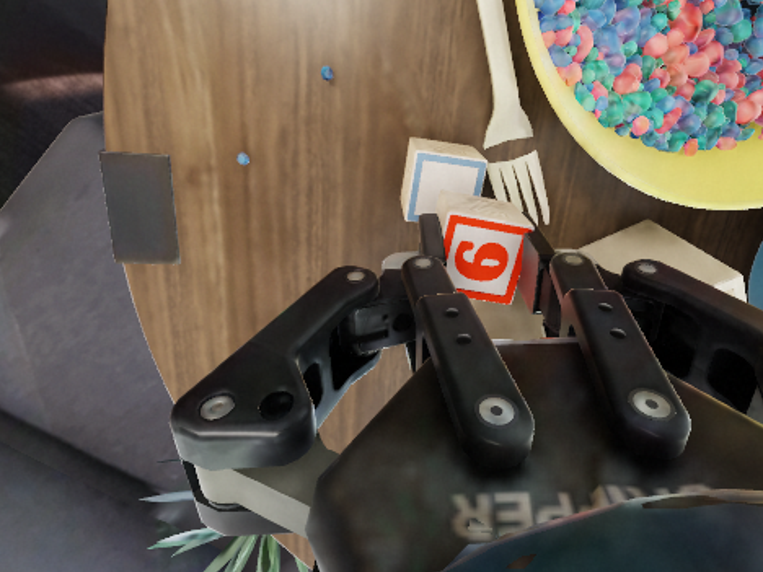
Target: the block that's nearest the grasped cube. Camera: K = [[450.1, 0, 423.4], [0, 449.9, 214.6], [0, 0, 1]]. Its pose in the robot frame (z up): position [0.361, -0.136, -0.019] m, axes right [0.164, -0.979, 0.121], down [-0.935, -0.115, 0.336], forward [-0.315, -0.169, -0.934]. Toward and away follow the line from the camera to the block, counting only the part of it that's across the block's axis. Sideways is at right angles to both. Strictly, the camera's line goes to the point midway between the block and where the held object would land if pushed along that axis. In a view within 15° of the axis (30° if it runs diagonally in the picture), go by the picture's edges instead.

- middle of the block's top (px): [446, 192]
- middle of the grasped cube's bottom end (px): [468, 231]
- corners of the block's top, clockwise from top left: [417, 152], [487, 162], [473, 228], [406, 221]
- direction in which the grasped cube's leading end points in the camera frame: [-0.06, -0.30, 0.95]
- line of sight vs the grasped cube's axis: 22°
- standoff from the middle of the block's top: 8 mm
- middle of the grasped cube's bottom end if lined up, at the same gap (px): [449, 197]
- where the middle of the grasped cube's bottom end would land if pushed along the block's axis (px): [464, 224]
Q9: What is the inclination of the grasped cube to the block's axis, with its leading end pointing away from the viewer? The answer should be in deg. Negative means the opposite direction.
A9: 4
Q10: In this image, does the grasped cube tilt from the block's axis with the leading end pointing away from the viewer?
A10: yes
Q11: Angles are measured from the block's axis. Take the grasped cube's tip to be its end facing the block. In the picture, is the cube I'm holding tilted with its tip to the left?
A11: No
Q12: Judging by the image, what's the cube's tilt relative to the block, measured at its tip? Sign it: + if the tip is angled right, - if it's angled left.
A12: 2°
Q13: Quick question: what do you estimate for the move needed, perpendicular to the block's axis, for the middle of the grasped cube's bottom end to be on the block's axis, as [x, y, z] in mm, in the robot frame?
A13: [12.9, 10.0, 0.0]
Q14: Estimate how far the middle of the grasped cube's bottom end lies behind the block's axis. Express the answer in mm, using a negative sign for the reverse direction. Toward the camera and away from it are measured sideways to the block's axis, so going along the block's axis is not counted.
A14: 16
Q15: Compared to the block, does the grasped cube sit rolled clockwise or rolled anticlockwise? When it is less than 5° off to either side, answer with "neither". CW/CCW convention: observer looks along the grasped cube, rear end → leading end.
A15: neither
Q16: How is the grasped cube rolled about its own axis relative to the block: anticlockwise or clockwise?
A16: clockwise
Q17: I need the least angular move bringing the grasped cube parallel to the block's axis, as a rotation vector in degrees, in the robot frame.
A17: [4, -2, 0]
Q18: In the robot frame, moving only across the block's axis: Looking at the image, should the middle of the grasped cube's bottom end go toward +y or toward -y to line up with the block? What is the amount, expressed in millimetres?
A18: 10 mm +y
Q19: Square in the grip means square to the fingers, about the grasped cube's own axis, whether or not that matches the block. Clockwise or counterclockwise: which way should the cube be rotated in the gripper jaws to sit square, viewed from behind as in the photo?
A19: Counterclockwise
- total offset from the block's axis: 16 mm
